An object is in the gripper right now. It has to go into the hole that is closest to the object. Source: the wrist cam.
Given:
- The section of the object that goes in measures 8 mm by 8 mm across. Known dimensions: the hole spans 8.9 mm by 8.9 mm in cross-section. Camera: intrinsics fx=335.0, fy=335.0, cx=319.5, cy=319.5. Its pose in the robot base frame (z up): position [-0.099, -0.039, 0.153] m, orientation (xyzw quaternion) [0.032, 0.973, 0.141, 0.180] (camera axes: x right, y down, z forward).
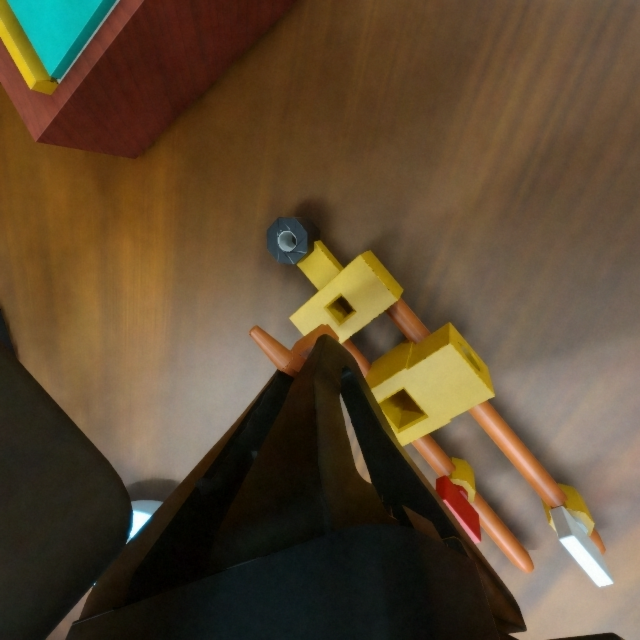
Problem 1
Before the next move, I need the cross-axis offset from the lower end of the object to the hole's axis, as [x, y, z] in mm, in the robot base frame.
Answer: [-4.2, -8.2, 0.0]
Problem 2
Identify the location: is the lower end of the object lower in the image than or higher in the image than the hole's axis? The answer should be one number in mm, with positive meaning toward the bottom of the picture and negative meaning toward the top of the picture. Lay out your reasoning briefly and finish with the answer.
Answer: Leading end at (327, 332), hole at (339, 309)
Gap along the axis ≈ 6.4 mm
Pushed straight in, it lands at (332, 328)
Its miss has a component of 19.0 px toward the bottom of the picture
Scale that way ≈ 2.2 px/mm
Offset = 19.0 / 2.2 = 8.6 mm
Answer: 8.6
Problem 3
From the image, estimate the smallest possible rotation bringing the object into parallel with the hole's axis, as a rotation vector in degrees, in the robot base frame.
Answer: [6, 7, 0]
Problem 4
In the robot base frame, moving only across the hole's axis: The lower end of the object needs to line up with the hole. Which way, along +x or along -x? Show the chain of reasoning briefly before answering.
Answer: Move right ≈ 3.2 mm, along [-0.99, 0.12, 0.00]
Move toward the bottom of the picture ≈ -8.7 mm, along [0.12, 0.99, 0.00]
x: 3.2 × -0.99 + -8.7 × 0.12 = -4.2 mm
Answer: -x
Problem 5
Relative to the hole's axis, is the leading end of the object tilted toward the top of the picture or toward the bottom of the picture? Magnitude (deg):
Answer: Hard to tell from this view: probably between 32 degrees up and 0 degrees. A closer look or another angle would help.
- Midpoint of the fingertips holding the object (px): (316, 358)
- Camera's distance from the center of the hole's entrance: 14.4 cm
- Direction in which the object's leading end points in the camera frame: [0.21, -0.38, 0.90]
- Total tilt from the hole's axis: 9 degrees
